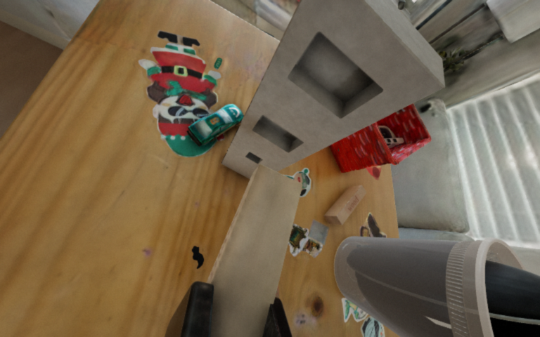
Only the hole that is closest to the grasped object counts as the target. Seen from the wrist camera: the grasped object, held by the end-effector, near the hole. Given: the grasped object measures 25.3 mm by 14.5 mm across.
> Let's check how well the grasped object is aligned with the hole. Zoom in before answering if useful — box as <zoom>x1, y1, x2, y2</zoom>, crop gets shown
<zoom>140, 37, 440, 337</zoom>
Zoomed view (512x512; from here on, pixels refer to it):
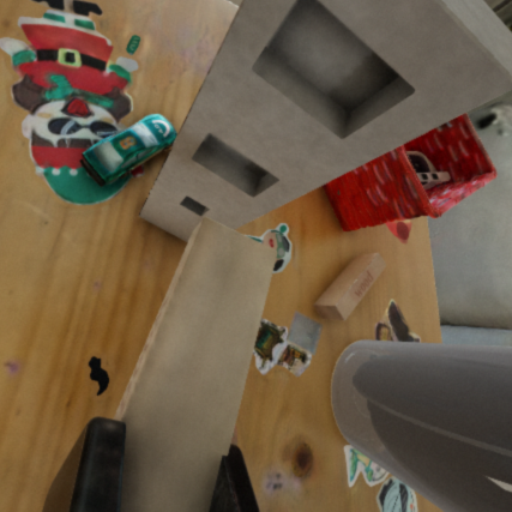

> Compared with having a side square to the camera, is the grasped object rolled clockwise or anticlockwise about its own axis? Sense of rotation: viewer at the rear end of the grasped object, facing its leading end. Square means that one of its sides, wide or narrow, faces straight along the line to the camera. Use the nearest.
Clockwise

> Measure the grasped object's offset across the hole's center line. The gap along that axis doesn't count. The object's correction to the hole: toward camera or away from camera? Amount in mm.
Away from camera, 3.2 mm.

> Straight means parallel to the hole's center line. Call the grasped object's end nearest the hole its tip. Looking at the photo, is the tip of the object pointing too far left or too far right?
It's pointing too far left.

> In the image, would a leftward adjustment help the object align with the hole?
Yes

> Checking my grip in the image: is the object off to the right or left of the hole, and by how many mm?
Right, 9.8 mm

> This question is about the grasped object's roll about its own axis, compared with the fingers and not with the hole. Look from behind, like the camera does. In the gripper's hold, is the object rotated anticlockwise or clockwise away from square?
It's rotated anticlockwise by 11 degrees.

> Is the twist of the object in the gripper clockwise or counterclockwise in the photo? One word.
counterclockwise

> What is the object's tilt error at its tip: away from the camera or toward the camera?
The tip is off by 4° away from the camera.

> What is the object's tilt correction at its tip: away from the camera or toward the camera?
The tip needs 4° toward the camera.

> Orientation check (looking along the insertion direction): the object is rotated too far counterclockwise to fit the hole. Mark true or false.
True

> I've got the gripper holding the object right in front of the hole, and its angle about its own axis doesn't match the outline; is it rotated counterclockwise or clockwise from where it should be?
It's rotated 5° counterclockwise from where it should be.

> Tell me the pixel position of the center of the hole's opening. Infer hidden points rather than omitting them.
(233, 168)

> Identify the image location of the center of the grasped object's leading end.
(233, 240)

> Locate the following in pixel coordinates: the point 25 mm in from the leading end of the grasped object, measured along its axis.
(207, 317)

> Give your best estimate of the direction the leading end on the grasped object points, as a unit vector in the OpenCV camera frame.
[0.31, -0.84, 0.45]

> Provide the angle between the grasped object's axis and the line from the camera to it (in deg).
65

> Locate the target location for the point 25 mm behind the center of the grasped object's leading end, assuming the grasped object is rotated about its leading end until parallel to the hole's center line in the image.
(203, 316)

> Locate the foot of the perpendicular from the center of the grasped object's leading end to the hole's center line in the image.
(204, 231)

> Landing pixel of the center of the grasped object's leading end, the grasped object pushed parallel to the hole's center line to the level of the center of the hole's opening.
(260, 174)
